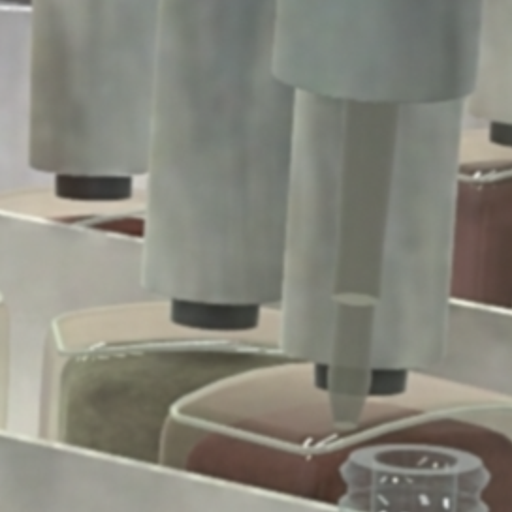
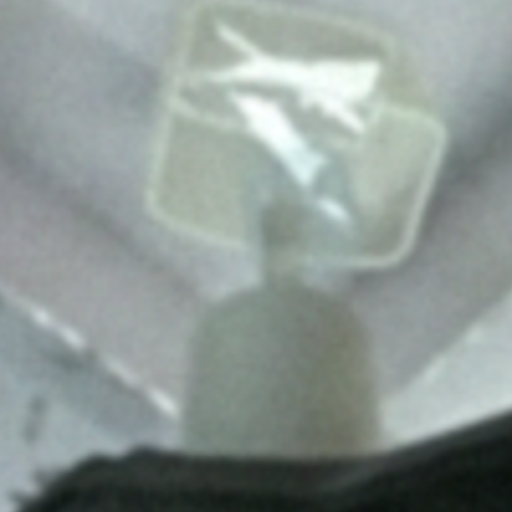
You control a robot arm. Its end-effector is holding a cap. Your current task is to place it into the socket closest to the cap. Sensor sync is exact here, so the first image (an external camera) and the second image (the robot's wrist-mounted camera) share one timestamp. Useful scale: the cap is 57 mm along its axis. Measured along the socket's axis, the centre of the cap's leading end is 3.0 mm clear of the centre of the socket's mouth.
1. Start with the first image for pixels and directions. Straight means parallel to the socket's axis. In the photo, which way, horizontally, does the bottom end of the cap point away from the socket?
Left
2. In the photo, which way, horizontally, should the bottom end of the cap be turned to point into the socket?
Right
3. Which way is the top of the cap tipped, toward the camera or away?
toward
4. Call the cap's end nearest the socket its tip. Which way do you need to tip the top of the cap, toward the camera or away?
away
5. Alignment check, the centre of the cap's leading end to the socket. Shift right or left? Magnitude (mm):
Right, 5.5 mm
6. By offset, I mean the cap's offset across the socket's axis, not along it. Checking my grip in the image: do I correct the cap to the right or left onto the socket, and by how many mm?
Right, 5.5 mm
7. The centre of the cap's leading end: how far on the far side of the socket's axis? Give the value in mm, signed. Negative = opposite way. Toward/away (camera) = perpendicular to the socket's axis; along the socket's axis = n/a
-2.6
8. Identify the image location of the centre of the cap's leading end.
[345, 425]
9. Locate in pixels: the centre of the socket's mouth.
[415, 459]
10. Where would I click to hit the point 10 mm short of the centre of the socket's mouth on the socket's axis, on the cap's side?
[422, 332]
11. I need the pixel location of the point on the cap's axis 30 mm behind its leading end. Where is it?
[377, 41]
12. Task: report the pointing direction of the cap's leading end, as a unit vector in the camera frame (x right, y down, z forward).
[-0.08, 0.96, 0.28]
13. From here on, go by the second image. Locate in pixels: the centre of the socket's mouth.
[303, 243]
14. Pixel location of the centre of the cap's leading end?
[284, 205]
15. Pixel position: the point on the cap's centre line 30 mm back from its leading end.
[280, 386]
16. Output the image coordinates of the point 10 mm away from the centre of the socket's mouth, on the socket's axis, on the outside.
[310, 293]
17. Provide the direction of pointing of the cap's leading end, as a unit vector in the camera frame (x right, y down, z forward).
[0.06, -0.56, 0.83]
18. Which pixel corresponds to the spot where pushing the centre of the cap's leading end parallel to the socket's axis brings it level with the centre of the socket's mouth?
[282, 191]
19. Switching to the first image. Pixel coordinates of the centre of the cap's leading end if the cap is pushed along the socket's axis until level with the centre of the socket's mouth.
[343, 463]
